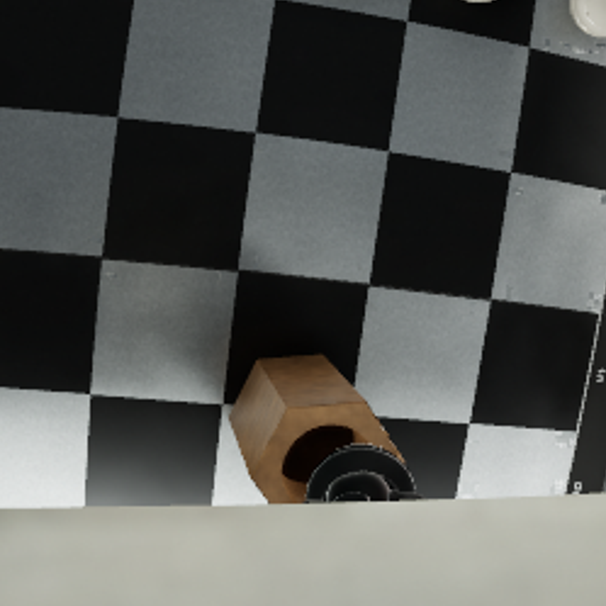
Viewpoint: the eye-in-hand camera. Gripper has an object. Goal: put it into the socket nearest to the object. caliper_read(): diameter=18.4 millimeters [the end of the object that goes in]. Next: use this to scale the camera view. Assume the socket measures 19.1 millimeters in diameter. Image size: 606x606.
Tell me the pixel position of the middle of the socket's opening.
[329, 470]

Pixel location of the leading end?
[360, 489]

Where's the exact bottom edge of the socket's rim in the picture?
[329, 515]

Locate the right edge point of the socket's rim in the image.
[376, 467]

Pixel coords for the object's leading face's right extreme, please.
[412, 489]

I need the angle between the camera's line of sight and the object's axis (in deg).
26

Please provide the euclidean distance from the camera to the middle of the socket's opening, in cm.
18.2 cm

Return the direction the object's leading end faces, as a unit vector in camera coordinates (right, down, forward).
[-0.01, -0.37, 0.93]

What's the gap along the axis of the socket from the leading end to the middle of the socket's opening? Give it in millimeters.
26 mm

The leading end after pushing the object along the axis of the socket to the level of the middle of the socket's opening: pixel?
[329, 444]

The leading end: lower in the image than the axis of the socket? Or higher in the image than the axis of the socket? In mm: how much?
6 mm higher
